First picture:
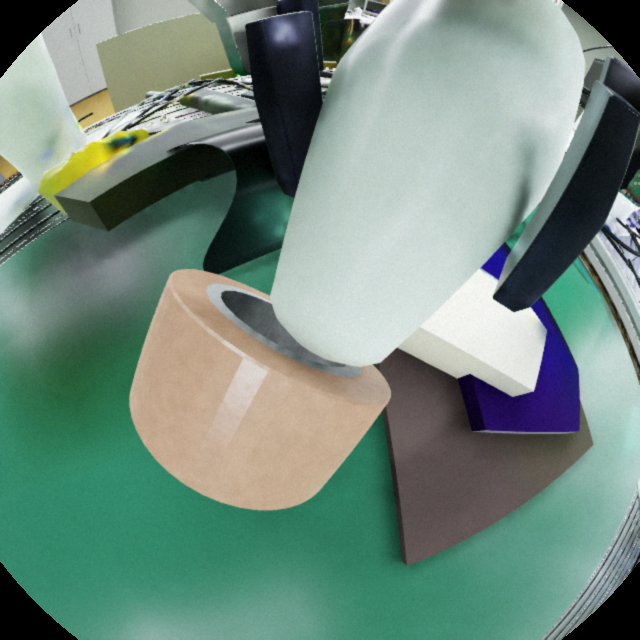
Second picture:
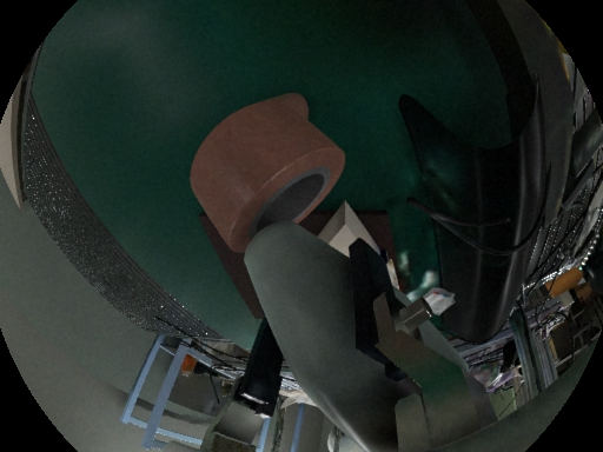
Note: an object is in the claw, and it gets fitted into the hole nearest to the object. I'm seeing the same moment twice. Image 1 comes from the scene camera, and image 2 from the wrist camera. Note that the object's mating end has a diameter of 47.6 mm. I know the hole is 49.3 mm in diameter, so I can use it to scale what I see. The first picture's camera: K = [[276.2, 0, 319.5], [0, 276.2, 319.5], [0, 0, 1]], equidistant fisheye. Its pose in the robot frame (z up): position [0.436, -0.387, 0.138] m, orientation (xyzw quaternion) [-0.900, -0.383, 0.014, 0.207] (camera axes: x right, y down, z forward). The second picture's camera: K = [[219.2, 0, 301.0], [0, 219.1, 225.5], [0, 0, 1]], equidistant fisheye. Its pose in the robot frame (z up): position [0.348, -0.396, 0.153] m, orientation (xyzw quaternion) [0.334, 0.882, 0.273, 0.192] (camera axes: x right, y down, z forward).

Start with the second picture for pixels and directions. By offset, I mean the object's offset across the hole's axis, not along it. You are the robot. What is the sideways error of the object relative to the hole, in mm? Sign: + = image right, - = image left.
-22.0 mm
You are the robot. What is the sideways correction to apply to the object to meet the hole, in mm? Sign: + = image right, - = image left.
+22.0 mm
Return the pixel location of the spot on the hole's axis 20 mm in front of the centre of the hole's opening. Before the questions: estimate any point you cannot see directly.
(314, 231)
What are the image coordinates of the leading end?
(262, 232)
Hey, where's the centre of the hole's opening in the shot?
(292, 205)
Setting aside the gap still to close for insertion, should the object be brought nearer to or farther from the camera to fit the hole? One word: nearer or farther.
farther
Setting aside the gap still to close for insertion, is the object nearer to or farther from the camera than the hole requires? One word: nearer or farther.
nearer
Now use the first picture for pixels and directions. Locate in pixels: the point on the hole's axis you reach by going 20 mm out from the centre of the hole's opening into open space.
(315, 274)
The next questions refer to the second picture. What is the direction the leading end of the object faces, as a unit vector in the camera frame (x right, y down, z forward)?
[-0.63, -0.75, 0.22]
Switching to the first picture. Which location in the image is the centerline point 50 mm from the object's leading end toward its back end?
(406, 191)
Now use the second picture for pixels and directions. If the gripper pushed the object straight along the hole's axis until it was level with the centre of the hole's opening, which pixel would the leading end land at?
(259, 228)
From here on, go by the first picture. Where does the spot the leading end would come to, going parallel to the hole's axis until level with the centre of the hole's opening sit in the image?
(308, 356)
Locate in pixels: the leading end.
(313, 348)
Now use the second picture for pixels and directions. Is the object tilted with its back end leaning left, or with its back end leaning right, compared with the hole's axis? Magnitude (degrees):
left, 1°
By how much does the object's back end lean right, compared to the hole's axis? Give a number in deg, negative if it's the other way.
-1
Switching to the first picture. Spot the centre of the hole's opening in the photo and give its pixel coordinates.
(286, 325)
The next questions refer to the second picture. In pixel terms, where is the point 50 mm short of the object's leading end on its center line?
(321, 305)
